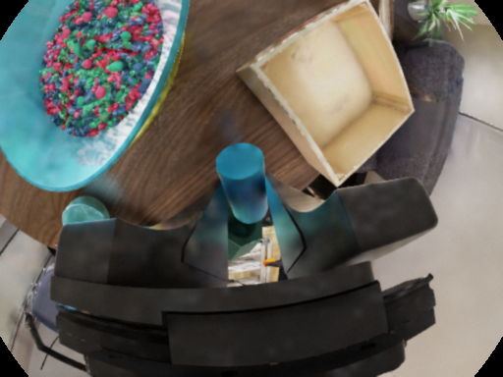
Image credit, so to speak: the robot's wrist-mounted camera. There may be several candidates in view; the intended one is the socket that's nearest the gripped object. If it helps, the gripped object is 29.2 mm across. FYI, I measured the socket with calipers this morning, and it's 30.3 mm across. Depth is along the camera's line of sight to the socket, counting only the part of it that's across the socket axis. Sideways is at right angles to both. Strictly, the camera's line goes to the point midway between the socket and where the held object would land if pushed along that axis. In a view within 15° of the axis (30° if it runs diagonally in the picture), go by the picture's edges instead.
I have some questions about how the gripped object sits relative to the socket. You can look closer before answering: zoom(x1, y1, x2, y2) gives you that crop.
zoom(180, 120, 320, 260)
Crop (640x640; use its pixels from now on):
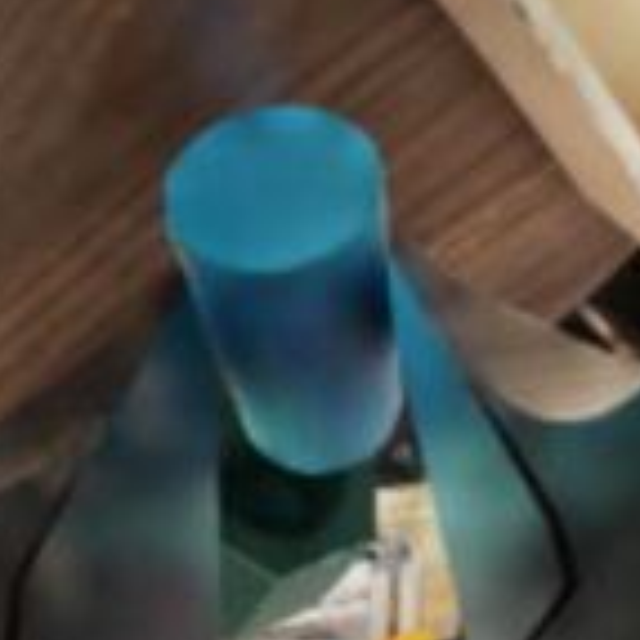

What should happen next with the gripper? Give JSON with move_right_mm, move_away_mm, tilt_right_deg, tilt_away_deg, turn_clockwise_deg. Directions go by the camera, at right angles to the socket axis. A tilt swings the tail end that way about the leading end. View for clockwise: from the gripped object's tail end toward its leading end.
{"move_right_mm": -0.3, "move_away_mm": 0.8, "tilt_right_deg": 19, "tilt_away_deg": 14, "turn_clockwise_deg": 0}
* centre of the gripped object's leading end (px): [321, 401]
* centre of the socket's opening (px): [279, 471]
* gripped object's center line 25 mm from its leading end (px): [303, 326]
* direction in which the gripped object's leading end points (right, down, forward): [0.10, 0.56, 0.82]
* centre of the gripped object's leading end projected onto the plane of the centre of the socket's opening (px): [278, 474]
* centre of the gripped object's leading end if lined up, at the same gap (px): [321, 397]
